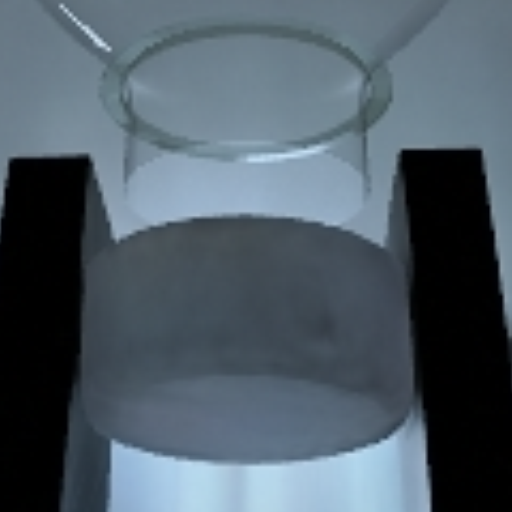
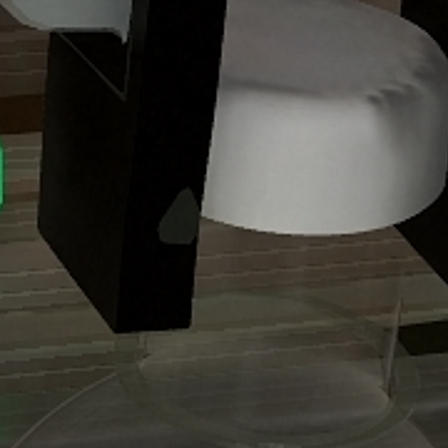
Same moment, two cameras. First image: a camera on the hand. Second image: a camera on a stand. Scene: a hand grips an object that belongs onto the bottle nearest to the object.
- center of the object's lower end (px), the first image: (244, 287)
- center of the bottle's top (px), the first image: (245, 196)
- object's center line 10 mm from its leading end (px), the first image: (244, 402)
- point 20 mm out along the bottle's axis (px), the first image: (246, 417)
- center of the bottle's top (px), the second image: (280, 269)
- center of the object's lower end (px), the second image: (285, 166)
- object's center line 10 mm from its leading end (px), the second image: (296, 62)
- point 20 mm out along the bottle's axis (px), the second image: (309, 70)
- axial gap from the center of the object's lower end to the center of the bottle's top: 9 mm
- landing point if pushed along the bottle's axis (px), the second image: (272, 258)
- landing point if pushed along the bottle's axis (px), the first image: (244, 187)
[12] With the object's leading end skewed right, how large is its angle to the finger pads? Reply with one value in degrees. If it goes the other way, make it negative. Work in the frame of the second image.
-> +1
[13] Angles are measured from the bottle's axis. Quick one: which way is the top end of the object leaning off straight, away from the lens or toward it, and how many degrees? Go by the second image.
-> Away from the lens, 4°
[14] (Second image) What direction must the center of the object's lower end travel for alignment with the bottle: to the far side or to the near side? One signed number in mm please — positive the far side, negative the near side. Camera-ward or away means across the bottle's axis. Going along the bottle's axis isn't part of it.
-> -2
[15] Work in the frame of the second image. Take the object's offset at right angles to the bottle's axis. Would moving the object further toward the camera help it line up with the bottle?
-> Yes
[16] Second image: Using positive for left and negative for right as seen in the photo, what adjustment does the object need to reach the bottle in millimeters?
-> -1 mm
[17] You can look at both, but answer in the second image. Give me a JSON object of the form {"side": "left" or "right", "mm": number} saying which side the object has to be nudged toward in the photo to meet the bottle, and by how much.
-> {"side": "right", "mm": 1}
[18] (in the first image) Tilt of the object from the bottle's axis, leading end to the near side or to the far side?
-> far side
